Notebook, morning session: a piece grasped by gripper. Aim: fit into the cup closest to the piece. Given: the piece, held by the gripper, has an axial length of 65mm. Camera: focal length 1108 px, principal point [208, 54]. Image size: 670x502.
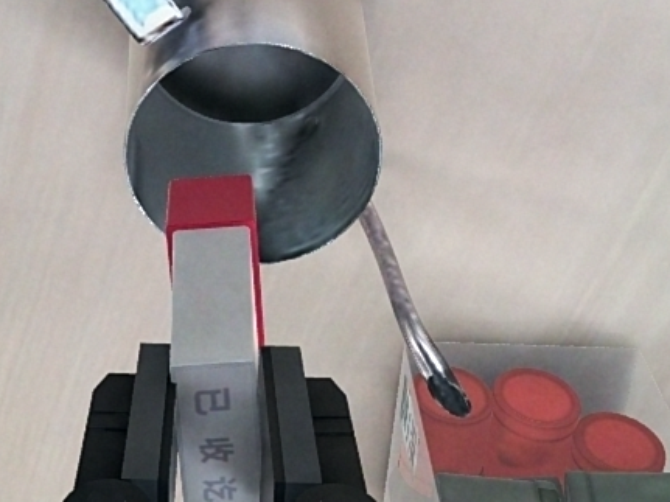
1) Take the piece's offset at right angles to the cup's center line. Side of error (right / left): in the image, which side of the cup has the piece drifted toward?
Left
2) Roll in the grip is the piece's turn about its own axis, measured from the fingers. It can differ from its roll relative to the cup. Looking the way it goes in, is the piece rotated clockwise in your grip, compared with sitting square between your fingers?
No
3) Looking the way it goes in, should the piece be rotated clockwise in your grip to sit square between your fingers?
Yes
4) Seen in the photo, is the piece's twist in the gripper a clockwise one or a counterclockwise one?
It's a counterclockwise twist.
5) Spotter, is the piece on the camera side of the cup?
No
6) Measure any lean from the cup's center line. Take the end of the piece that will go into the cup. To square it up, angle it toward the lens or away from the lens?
Toward the lens
